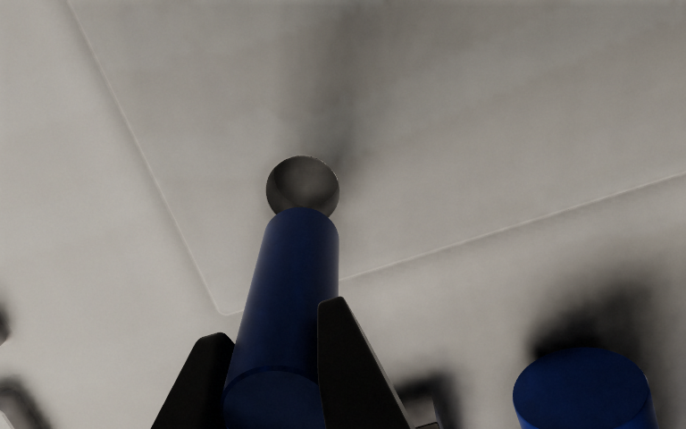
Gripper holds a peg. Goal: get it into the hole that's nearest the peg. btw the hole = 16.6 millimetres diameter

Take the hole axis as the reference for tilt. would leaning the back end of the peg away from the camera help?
no

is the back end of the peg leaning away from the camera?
yes

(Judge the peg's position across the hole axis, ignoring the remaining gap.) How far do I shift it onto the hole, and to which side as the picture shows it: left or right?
2.1 mm to the left

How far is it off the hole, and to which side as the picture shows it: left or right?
2.1 mm to the right

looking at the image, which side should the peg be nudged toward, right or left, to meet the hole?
left

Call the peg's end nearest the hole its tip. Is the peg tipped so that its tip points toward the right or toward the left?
Its tip points toward the left.

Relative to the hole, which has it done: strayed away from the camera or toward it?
away

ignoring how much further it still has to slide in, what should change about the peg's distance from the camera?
make it closer

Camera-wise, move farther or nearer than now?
Nearer
